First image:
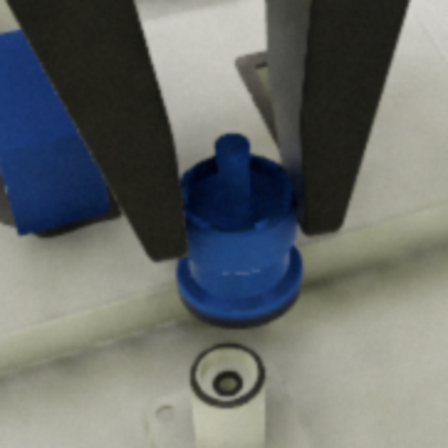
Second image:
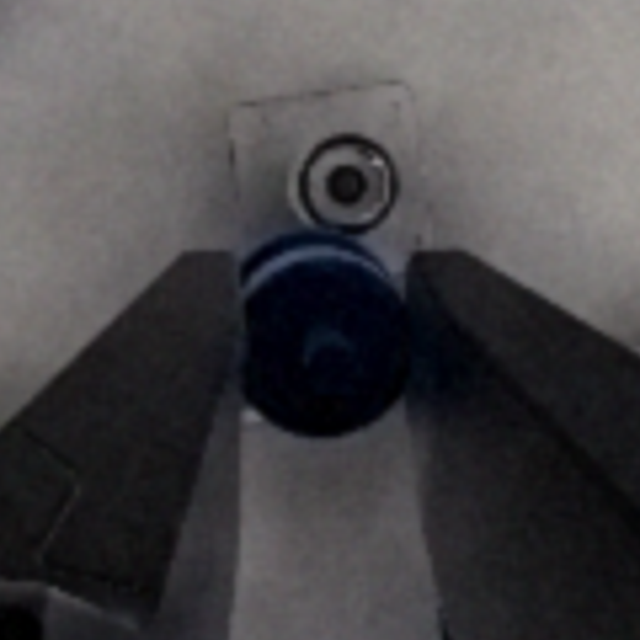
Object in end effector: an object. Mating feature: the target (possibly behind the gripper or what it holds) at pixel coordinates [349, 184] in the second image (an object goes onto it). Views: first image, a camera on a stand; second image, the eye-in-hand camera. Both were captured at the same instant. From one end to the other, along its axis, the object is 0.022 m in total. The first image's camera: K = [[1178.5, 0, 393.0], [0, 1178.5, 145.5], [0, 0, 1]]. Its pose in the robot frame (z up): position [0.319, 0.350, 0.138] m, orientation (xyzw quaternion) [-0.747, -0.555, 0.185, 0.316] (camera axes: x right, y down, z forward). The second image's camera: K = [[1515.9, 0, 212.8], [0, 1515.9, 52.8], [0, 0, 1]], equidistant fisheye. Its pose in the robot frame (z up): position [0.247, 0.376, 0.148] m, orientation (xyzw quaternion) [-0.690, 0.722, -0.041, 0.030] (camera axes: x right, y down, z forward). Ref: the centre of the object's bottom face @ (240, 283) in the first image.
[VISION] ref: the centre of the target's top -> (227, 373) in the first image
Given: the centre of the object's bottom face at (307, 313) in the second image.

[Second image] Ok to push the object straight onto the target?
No. Tilt the object's tail end 6° up in the image, pivoting on its leading end. Move the object 4 mm right and 11 mm up in the image. Then slide it straight on.
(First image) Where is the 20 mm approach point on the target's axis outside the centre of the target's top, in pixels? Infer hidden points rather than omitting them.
(221, 265)
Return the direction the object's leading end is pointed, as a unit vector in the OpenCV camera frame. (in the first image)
[-0.04, 0.75, 0.66]
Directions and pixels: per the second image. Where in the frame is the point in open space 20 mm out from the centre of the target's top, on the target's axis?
(378, 180)
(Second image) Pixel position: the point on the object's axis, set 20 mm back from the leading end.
(330, 364)
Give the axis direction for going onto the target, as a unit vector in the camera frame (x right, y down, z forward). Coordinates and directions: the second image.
[-0.01, 0.10, 0.99]
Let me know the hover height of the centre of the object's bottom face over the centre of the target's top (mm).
2 mm
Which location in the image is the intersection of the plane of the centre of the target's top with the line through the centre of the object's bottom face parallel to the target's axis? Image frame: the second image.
(306, 311)
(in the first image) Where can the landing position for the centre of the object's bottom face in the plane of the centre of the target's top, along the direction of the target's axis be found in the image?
(241, 292)
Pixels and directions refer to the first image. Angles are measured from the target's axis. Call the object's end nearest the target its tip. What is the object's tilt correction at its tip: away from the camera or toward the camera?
The tip needs 6° away from the camera.
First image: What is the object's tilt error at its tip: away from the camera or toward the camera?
The tip is off by 6° toward the camera.
